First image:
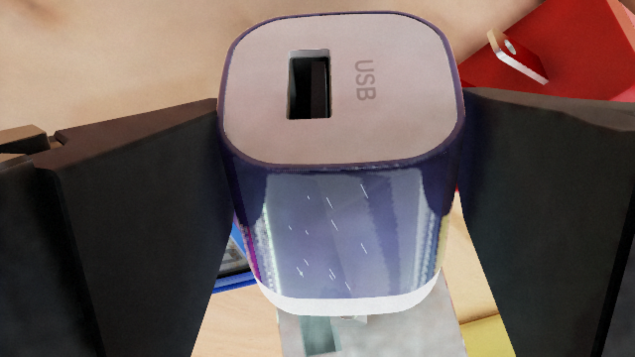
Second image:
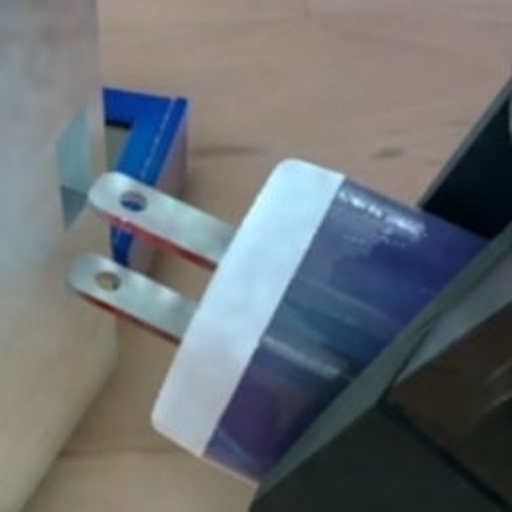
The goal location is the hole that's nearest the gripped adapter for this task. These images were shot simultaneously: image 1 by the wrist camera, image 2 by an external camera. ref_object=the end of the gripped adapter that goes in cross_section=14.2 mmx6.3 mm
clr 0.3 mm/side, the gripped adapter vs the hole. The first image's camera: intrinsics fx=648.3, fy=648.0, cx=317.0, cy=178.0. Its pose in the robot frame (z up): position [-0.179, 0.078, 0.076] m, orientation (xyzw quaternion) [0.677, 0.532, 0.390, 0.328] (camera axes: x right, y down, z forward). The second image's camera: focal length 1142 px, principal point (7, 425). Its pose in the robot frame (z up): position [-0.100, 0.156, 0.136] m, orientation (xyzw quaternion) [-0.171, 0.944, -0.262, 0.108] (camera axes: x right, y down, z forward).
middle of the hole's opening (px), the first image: (316, 314)

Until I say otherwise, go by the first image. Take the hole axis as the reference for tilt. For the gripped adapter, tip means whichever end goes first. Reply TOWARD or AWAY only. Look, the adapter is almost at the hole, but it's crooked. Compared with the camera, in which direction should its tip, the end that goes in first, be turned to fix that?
AWAY

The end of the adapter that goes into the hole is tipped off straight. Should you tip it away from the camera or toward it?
away
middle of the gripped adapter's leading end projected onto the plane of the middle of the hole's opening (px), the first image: (346, 300)
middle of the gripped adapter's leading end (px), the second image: (81, 229)
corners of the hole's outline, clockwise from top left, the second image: (85, 103), (92, 196), (64, 234), (55, 143)

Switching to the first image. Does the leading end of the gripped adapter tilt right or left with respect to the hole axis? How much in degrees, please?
right, 6.1°

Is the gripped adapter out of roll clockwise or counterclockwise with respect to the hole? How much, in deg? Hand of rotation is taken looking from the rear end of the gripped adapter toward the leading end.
clockwise, 10.0°

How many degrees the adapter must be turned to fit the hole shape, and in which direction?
10.0° counterclockwise
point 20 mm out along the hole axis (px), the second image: (233, 227)

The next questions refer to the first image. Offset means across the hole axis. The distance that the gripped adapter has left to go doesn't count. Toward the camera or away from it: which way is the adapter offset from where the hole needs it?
Away
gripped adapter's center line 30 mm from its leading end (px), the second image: (325, 346)
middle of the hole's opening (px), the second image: (74, 171)
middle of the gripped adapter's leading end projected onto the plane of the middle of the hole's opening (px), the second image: (49, 217)
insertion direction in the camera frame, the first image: [-0.02, 0.49, 0.87]
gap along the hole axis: 0.42 cm
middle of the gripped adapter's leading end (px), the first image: (348, 293)
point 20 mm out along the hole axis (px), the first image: (319, 276)

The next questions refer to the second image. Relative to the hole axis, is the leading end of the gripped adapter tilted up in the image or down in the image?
up

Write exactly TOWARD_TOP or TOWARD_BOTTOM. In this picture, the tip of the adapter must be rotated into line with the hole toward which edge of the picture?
TOWARD_BOTTOM
